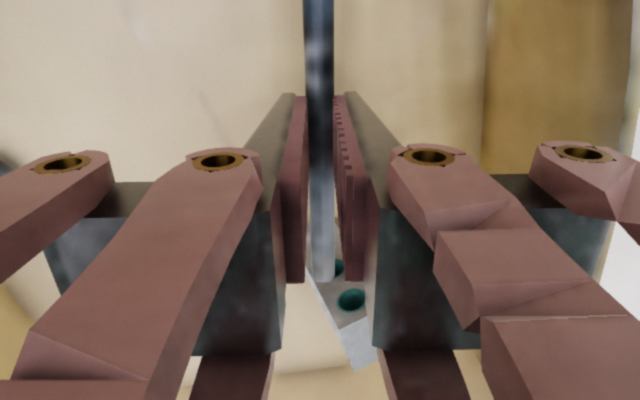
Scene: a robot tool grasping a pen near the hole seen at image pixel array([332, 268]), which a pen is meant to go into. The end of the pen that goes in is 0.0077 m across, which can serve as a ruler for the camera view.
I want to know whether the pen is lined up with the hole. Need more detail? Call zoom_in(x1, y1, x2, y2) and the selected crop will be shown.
zoom_in(240, 180, 380, 320)
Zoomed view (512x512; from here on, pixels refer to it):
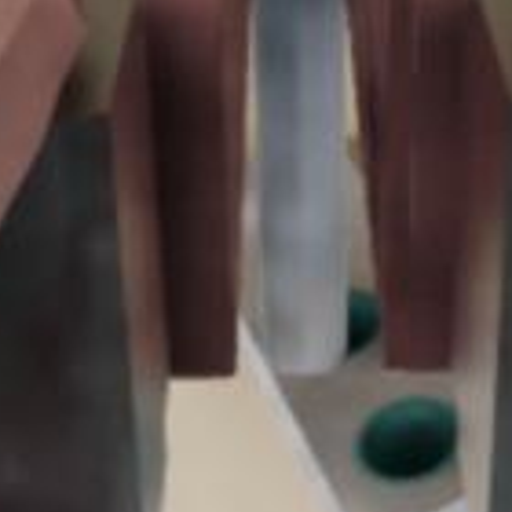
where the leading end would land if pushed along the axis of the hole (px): (314, 381)
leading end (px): (305, 355)
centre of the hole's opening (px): (338, 325)
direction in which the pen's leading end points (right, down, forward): [0.02, 0.90, 0.44]
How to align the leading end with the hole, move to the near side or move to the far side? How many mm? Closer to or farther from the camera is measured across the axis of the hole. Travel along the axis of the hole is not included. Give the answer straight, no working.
6.2 mm to the far side
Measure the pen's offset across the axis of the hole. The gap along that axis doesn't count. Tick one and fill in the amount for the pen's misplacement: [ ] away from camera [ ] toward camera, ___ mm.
Toward camera, 6.2 mm
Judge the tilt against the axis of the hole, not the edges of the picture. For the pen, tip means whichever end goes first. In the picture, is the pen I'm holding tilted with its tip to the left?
Yes
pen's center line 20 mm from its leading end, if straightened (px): (240, 185)
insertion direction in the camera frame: [0.28, 0.82, 0.50]
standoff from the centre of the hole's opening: 3.3 mm
